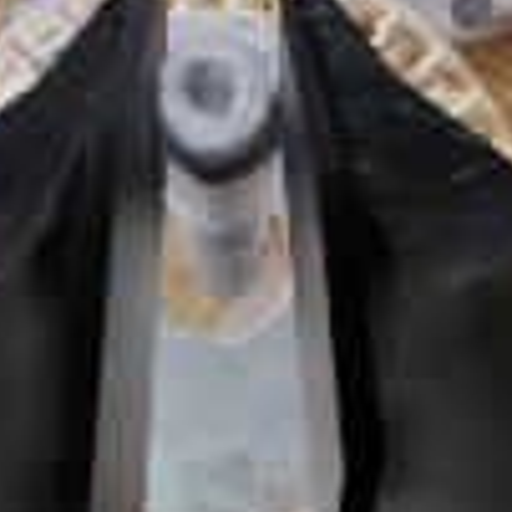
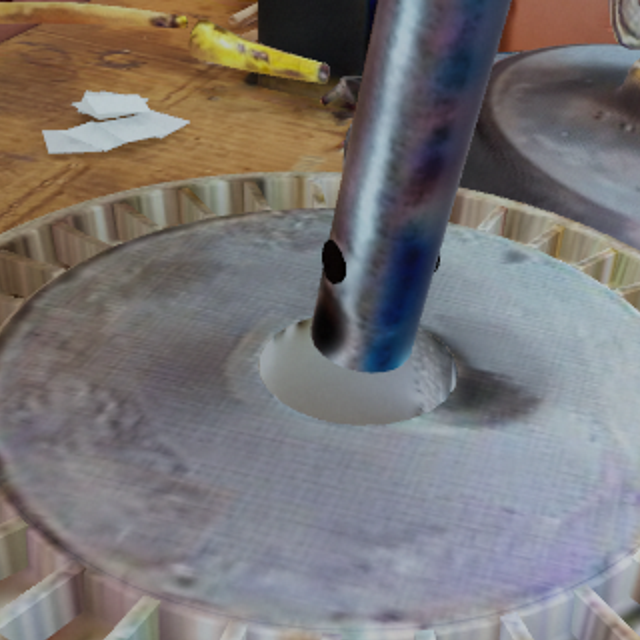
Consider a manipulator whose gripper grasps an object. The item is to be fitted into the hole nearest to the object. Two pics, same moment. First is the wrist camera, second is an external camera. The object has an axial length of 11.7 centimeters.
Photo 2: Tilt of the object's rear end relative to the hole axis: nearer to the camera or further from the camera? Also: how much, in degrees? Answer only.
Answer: nearer, 5°

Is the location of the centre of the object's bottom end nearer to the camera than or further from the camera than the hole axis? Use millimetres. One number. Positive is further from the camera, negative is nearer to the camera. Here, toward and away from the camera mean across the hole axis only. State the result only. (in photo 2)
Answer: -0.3

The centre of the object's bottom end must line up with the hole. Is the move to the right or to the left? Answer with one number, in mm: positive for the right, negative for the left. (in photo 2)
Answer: 0.0

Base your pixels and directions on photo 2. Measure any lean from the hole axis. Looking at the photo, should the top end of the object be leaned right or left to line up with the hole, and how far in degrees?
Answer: Left, 8°

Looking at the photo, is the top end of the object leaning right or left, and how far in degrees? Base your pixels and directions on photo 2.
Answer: Right, 8°
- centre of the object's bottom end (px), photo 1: [226, 260]
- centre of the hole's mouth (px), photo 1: [223, 263]
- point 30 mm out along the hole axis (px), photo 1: [243, 256]
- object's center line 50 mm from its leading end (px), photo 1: [222, 209]
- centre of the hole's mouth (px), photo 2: [359, 365]
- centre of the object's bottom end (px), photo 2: [361, 341]
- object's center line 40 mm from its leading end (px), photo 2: [427, 70]
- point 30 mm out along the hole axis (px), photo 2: [371, 165]
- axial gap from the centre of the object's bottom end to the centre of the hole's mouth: 4.3 mm
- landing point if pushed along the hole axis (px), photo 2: [359, 366]
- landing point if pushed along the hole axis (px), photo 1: [223, 261]

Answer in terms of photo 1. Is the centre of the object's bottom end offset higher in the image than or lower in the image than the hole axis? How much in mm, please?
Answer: higher, 0.3 mm
